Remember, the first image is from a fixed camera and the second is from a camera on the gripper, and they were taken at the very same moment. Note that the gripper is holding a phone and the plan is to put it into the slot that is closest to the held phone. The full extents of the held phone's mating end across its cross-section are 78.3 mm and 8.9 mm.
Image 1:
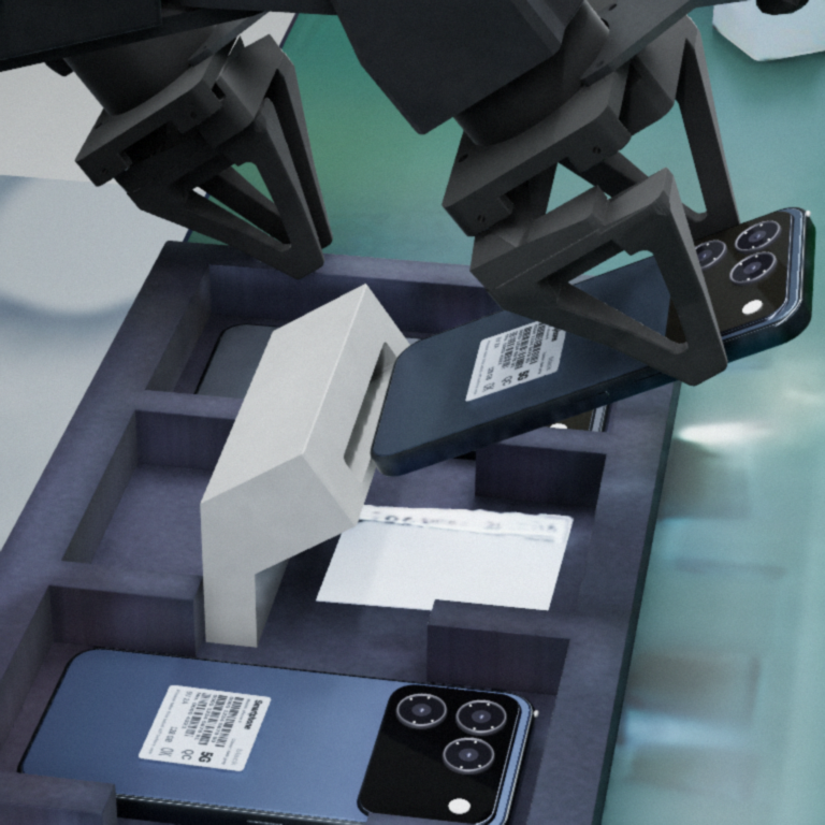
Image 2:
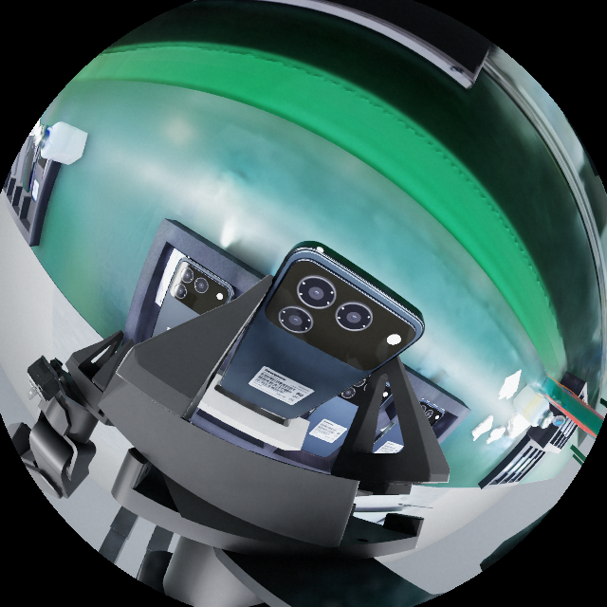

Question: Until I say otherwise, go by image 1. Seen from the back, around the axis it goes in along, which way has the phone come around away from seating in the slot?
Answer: Counterclockwise
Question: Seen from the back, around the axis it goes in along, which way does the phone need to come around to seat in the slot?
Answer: Clockwise
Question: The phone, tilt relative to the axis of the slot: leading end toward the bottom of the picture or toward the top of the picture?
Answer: up
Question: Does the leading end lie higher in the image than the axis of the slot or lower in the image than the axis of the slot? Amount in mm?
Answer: 3.5 mm lower
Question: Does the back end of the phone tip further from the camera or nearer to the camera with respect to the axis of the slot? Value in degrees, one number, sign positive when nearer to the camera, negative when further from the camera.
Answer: -4
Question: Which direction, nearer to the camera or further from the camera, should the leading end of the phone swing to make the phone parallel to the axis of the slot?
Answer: further
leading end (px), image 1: (385, 415)
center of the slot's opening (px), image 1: (373, 410)
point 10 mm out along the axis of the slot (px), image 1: (396, 398)
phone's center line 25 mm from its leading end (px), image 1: (448, 392)
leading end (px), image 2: (257, 402)
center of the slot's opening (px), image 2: (253, 405)
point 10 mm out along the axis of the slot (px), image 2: (256, 403)
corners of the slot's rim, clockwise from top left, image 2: (218, 378), (292, 417), (288, 428), (213, 388)
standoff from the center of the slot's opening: 3.2 mm
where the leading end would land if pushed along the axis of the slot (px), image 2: (256, 402)
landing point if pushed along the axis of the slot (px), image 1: (378, 418)
